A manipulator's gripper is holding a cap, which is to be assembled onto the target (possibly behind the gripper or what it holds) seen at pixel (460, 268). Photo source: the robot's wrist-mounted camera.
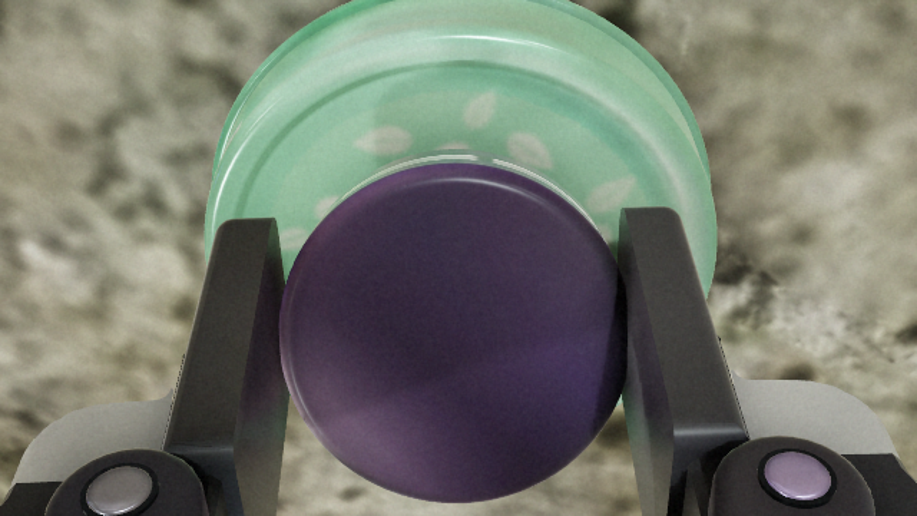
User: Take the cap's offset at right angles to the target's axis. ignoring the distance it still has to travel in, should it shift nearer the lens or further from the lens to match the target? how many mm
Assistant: further from the lens, 2.9 mm
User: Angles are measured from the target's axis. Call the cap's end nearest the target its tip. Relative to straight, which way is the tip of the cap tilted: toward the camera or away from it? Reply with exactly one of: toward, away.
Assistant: away
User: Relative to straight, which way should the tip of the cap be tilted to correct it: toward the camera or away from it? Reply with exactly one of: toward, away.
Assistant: toward
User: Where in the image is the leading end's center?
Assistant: (456, 309)
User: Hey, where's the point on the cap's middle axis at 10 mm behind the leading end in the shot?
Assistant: (455, 333)
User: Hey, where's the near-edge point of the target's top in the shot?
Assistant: (463, 27)
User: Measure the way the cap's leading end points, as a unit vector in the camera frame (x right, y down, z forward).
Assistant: [0.01, -0.22, 0.97]
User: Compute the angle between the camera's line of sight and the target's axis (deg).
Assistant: 35.7°
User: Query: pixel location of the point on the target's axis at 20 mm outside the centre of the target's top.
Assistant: (459, 367)
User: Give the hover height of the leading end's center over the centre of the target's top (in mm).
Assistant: 12.6 mm
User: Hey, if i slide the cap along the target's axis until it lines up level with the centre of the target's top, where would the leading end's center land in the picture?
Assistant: (457, 251)
